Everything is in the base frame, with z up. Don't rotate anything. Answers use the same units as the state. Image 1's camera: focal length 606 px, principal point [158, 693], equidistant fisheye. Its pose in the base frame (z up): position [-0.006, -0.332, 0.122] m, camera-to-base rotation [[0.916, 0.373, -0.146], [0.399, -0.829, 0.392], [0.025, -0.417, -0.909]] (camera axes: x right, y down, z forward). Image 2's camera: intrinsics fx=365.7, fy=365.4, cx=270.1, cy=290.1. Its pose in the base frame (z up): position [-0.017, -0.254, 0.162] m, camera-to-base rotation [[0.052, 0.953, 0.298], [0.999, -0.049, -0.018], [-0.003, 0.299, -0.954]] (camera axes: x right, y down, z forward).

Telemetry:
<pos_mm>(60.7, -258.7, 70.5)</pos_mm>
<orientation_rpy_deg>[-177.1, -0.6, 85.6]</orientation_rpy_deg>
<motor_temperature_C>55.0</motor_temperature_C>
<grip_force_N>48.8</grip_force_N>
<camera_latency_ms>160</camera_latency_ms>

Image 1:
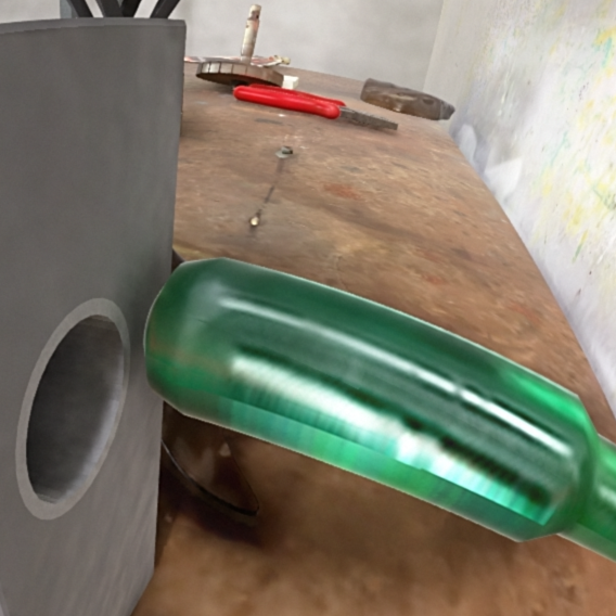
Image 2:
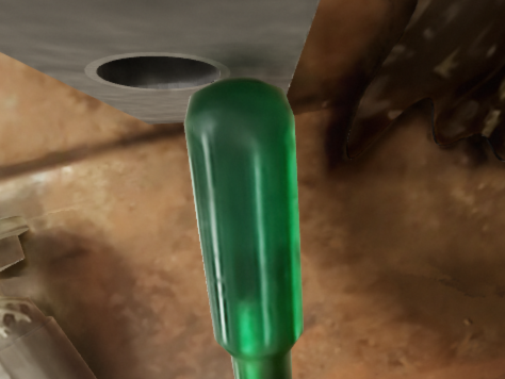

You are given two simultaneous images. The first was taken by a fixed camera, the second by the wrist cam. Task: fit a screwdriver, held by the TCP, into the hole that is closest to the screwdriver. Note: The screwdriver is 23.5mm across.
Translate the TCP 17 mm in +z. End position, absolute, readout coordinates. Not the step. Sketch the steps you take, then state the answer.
Now at (60.7, -258.7, 70.5)
Move by (0.0, 0.0, 17.0)
x: 60.7 + 0.0 = 60.7
y: -258.7 + 0.0 = -258.7
z: 70.5 + 17.0 = 87.5
=> (60.7, -258.7, 87.5)

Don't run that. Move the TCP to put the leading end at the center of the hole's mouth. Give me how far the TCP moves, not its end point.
(-3.1, -16.8, -5.4)
